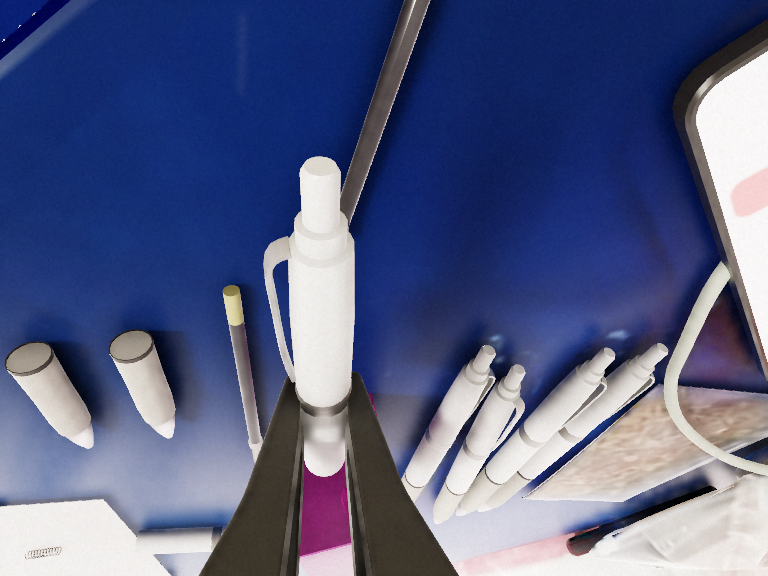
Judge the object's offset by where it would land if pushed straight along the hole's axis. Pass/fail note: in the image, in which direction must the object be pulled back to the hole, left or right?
Right
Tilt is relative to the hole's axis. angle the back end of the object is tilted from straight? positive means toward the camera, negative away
+5.7°
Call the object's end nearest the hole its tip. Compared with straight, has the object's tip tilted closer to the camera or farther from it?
Farther from the camera.
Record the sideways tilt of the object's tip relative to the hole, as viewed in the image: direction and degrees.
Left, 5.4°
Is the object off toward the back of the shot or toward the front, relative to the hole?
Toward the back
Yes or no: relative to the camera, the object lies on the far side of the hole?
Yes
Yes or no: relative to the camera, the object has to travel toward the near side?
Yes
